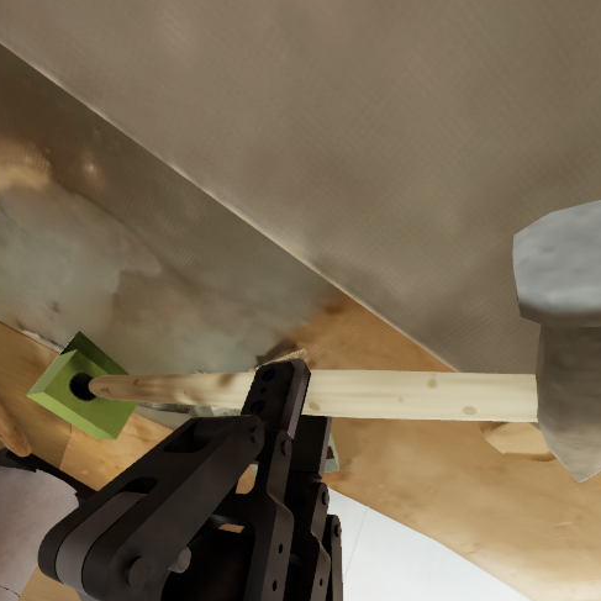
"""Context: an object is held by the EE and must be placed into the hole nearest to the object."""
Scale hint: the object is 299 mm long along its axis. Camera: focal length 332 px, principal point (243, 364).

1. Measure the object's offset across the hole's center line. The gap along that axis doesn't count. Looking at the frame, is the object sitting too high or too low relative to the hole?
Too low
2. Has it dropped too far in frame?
Yes
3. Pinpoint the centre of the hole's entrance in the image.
(84, 387)
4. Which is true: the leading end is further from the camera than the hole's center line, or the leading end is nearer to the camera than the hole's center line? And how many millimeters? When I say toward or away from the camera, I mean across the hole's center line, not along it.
Further, 6 mm
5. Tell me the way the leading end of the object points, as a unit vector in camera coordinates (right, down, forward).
[-0.77, 0.03, 0.64]
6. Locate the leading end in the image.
(97, 387)
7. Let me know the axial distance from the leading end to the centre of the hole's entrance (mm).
9 mm
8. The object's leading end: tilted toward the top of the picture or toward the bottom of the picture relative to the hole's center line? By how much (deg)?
Up, 5.4°
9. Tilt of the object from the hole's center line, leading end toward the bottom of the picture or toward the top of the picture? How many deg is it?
Up, 5.4°
